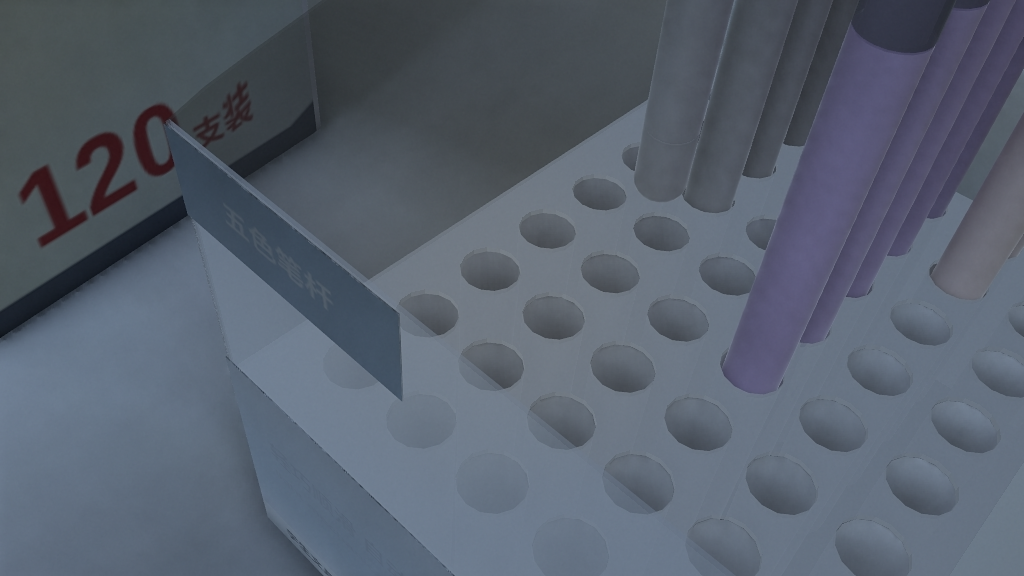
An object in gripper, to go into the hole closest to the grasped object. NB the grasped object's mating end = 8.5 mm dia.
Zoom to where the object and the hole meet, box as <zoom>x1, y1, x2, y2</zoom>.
<zoom>520, 0, 800, 280</zoom>
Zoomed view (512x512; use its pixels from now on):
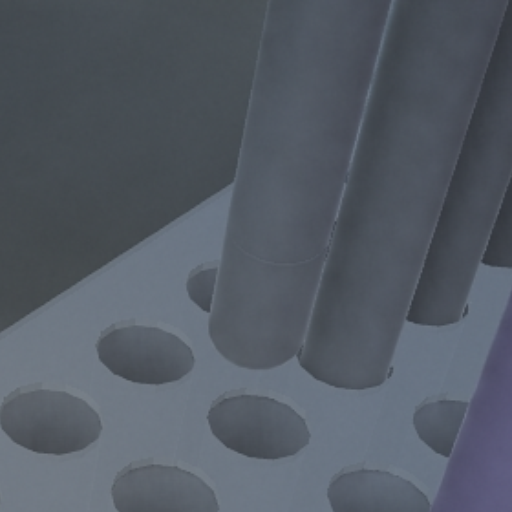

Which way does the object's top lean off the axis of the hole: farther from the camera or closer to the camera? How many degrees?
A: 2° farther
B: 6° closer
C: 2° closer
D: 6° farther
B

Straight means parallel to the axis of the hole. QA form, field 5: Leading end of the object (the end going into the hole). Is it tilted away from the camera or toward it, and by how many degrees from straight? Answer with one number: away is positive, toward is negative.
6°

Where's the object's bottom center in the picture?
(253, 341)

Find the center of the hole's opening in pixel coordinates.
(259, 422)

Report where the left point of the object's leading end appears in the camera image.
(206, 330)

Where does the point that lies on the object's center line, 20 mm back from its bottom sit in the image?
(293, 163)

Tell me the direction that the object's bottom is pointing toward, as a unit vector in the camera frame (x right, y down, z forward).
[-0.03, 0.61, 0.79]

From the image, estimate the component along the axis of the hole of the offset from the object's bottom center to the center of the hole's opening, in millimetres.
10

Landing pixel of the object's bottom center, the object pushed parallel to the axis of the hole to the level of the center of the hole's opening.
(235, 420)
